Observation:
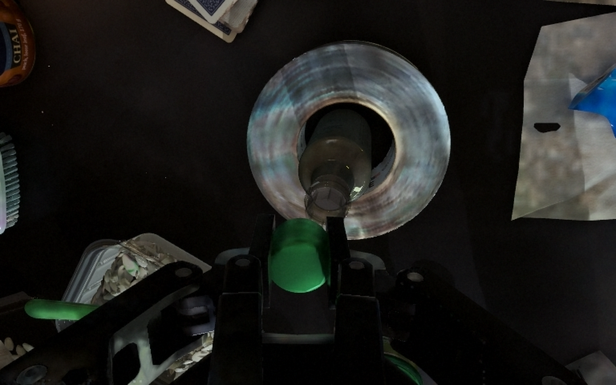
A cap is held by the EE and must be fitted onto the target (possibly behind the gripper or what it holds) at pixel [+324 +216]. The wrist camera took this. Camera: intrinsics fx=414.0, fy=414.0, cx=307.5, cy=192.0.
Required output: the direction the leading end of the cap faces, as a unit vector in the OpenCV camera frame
[-0.01, -0.42, 0.91]
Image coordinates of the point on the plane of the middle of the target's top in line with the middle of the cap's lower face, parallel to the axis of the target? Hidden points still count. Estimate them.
[310, 210]
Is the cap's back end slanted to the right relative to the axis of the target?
yes
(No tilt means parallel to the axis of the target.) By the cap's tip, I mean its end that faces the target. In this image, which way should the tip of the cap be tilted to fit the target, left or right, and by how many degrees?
Right, 9 degrees
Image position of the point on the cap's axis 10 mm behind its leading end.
[299, 256]
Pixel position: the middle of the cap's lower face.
[299, 243]
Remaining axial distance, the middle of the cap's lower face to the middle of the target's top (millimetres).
34.0 mm
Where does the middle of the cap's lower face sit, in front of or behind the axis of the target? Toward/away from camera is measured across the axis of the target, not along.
in front
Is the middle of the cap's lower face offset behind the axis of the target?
no
